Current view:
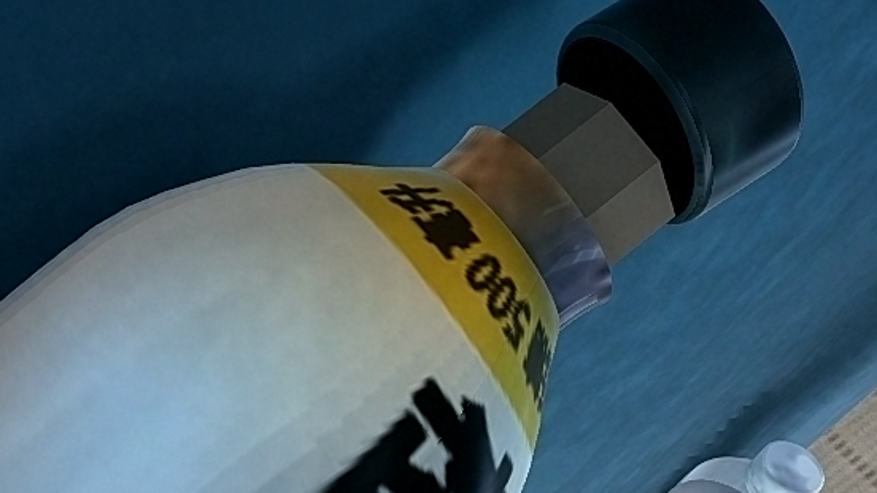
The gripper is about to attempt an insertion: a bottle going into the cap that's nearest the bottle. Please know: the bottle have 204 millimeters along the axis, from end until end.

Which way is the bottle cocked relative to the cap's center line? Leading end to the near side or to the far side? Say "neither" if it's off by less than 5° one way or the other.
neither

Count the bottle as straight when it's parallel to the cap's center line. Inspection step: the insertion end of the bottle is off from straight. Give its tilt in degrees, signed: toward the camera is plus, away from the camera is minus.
4°

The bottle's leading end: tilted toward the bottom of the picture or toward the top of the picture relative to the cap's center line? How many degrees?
6° up

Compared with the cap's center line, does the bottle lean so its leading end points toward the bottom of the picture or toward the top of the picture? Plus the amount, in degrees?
6° up

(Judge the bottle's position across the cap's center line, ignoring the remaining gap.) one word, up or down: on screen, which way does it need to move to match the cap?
up

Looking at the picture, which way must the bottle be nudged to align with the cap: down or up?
Up

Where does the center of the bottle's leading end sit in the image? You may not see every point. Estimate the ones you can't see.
(609, 159)

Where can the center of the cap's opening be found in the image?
(622, 131)

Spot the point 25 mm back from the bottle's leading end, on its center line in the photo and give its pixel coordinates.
(466, 272)

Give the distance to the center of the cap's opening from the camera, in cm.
14.2 cm

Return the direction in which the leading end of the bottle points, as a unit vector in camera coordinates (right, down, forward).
[0.78, -0.62, 0.08]

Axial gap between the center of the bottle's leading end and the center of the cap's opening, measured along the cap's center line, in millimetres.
2.0 mm

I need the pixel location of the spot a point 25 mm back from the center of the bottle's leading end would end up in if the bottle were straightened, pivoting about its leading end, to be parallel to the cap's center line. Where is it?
(458, 255)

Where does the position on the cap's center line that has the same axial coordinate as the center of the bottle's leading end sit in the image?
(610, 139)

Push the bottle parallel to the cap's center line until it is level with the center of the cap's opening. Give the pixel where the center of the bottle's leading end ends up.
(621, 152)

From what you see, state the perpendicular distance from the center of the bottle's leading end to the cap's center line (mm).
4.0
